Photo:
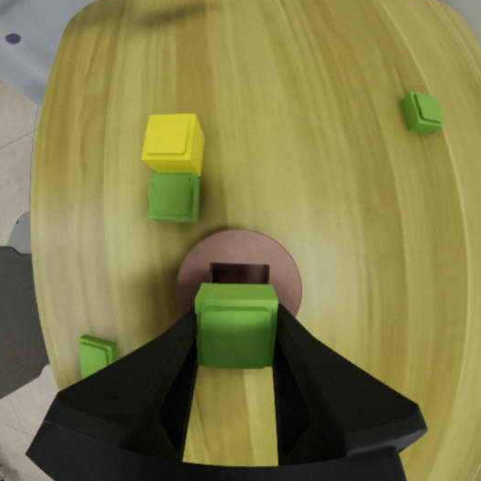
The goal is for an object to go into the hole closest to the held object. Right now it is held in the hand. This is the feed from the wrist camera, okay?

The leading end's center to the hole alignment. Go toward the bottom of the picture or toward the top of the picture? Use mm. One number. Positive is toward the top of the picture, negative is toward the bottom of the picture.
5.7

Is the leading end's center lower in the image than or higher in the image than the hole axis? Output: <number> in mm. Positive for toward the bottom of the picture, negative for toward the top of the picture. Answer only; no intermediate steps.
5.7
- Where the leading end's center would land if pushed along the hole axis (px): (237, 303)
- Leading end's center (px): (236, 315)

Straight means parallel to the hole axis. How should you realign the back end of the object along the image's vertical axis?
Tilt it up

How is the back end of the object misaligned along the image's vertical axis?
Tilted down
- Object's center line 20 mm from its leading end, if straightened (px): (235, 329)

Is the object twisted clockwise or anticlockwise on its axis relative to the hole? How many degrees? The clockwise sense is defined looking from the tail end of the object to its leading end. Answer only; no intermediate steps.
Anticlockwise, 1°
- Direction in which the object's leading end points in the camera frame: [0.03, -0.09, 1.00]
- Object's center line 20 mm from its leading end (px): (235, 337)

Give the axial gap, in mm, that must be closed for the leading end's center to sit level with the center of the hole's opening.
Unclear when looking along the axis: roughly 24 to 40 mm. A side view would help.
